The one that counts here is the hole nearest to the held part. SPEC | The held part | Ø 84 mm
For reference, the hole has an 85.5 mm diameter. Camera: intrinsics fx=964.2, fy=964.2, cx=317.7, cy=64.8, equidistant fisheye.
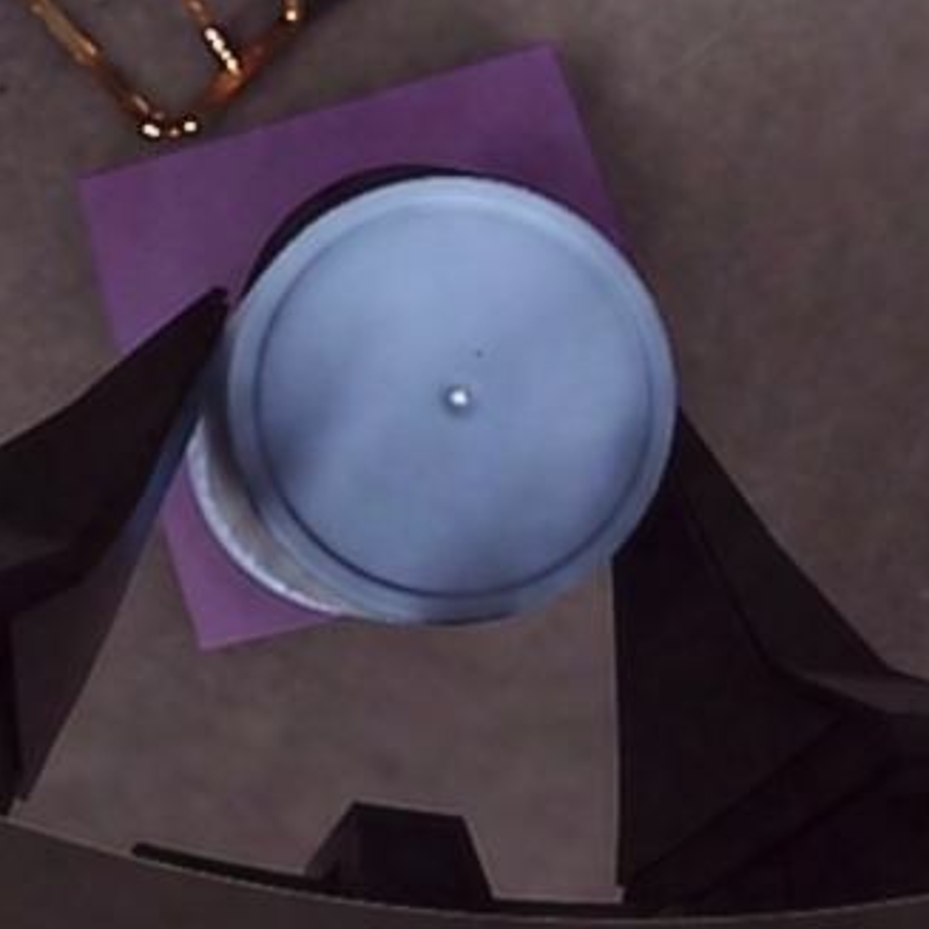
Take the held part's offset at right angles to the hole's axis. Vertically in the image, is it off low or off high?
Low

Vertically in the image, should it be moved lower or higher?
Higher

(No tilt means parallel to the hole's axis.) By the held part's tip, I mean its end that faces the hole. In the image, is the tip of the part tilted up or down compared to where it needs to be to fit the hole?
down

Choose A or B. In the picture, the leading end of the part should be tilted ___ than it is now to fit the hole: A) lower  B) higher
B

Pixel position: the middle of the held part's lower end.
[372, 435]

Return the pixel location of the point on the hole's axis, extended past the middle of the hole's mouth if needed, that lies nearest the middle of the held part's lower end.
[417, 333]

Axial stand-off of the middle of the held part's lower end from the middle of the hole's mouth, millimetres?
Unclear from nearly end-on: roughly 2 to 26 mm. A side view would settle it.

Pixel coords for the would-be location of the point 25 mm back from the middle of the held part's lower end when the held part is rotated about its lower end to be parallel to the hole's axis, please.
[374, 440]

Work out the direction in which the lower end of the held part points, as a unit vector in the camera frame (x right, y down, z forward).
[-0.04, 0.41, 0.91]

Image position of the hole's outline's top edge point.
[411, 163]

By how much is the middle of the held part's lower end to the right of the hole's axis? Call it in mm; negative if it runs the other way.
-11

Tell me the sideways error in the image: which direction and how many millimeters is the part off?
Left, 11 mm

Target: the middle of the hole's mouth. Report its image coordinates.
[414, 335]

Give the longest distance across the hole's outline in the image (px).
352

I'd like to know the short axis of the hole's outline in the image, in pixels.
345

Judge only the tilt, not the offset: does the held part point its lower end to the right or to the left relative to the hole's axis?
left

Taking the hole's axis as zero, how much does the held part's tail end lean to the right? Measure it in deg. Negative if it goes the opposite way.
+5

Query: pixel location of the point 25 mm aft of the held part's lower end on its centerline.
[384, 430]
